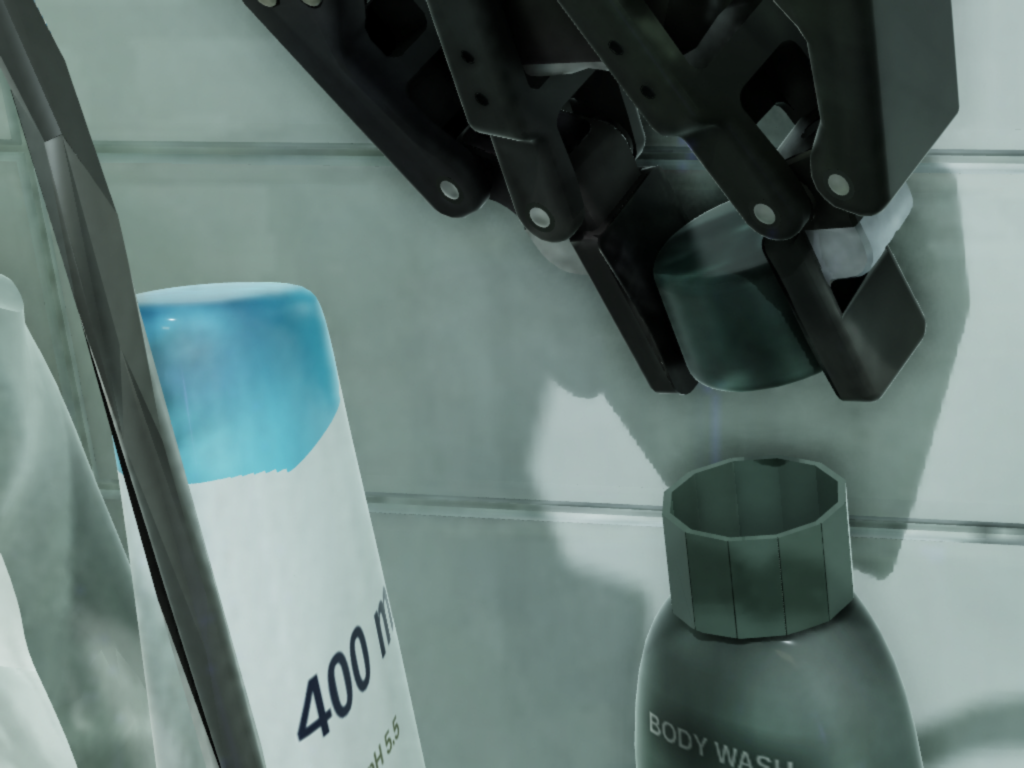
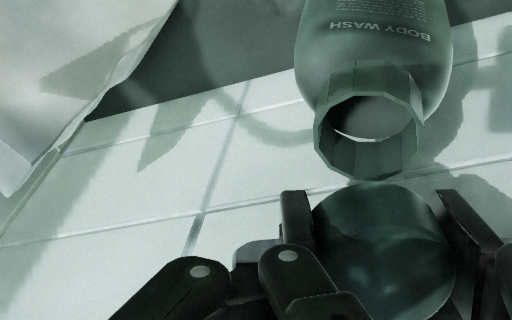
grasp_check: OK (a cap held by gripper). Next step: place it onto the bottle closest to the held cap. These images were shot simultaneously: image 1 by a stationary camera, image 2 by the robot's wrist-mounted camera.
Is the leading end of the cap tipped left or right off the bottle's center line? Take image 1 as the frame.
right
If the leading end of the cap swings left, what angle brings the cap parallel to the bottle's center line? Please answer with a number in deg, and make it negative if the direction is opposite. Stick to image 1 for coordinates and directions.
14
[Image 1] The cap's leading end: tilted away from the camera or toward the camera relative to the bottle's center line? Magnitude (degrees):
1 deg away
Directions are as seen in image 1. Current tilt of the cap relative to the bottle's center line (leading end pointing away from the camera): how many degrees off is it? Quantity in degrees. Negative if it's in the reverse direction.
1
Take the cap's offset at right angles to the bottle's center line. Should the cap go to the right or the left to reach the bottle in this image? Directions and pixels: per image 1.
The left
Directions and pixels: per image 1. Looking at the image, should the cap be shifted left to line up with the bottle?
Yes
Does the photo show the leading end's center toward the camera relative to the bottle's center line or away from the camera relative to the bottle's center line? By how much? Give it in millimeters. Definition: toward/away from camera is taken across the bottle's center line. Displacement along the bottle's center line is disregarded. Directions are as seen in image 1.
15.4 mm away
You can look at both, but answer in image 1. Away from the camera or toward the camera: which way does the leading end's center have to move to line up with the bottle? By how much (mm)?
15.4 mm toward
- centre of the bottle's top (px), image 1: [753, 496]
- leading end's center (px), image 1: [790, 343]
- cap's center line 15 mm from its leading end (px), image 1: [762, 271]
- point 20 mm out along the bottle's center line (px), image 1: [743, 394]
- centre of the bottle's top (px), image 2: [367, 138]
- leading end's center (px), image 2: [368, 232]
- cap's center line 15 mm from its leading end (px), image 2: [378, 265]
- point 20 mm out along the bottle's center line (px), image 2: [366, 180]
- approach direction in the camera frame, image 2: [0.17, -0.59, 0.79]
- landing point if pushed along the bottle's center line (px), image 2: [369, 185]
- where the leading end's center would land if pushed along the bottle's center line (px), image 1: [801, 453]
